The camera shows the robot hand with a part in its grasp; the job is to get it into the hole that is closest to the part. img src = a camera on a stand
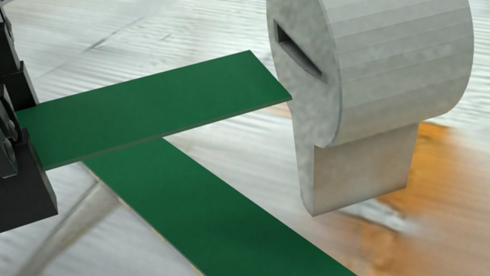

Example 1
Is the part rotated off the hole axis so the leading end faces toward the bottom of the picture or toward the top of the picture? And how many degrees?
1.2 degrees up
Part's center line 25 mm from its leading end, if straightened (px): (186, 96)
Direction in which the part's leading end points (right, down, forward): [0.92, -0.28, 0.26]
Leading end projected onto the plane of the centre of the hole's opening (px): (294, 69)
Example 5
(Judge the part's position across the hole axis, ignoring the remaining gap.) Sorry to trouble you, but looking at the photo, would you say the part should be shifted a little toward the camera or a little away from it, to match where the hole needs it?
toward
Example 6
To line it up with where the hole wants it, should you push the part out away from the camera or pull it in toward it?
Pull in
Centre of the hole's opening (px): (297, 55)
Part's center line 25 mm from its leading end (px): (187, 98)
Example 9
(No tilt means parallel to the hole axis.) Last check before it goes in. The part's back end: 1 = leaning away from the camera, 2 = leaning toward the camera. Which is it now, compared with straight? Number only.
2
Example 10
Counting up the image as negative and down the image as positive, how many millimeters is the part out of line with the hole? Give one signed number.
+3.6 mm
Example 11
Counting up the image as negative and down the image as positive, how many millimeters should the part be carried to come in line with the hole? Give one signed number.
-3.6 mm
